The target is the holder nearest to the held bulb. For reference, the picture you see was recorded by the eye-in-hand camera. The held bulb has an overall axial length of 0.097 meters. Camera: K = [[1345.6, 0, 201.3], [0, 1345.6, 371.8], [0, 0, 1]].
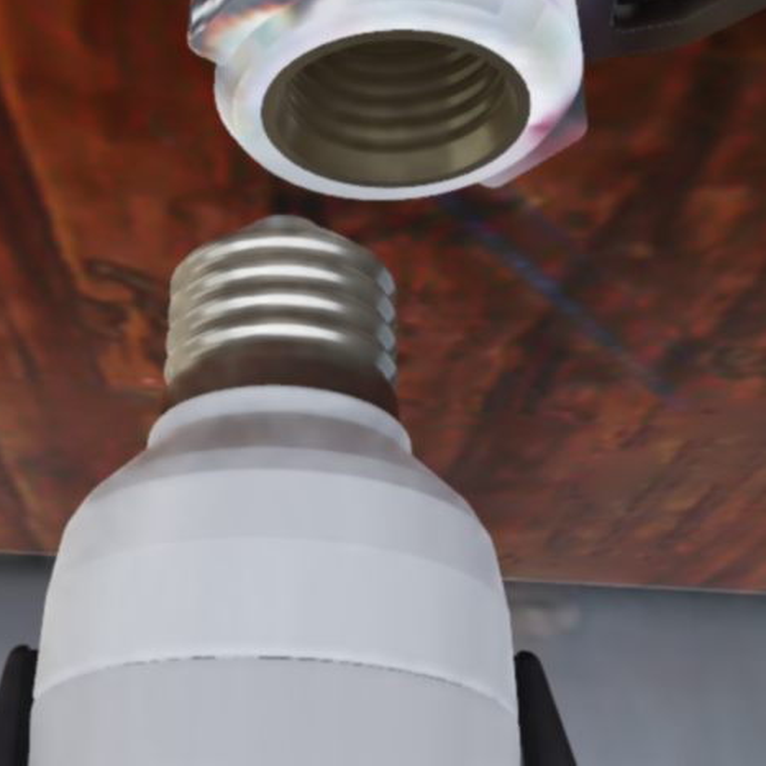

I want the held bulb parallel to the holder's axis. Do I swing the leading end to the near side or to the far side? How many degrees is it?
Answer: 3 deg to the near side

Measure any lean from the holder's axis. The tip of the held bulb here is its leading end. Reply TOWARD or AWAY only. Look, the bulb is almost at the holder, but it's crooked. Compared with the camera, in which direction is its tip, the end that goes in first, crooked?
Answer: AWAY

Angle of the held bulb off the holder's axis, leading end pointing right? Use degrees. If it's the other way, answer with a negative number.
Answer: 0

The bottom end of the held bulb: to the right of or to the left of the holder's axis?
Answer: Left

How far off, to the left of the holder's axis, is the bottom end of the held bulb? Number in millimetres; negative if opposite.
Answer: 13.1
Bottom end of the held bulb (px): [283, 236]
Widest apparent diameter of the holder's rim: 239 px
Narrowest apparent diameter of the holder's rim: 141 px
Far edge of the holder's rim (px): [389, 181]
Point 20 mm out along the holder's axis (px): [395, 256]
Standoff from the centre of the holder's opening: 17.6 mm
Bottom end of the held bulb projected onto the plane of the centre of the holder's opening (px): [287, 114]
